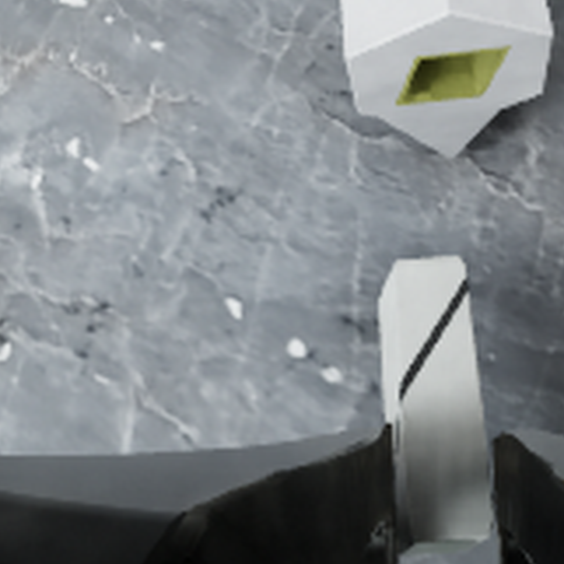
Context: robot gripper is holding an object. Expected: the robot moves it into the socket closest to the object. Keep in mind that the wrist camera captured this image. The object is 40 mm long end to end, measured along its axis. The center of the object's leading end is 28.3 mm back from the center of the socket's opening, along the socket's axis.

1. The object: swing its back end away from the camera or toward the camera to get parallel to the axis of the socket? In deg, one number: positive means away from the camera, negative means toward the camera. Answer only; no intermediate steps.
13
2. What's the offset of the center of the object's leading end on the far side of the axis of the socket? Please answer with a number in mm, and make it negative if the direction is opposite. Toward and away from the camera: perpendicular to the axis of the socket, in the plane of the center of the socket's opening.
5.2
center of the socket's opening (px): (450,77)
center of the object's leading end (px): (419,272)
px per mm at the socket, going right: 6.6
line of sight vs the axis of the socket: 60 degrees
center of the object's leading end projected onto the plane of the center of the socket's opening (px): (401,100)
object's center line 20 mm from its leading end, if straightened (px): (435,409)
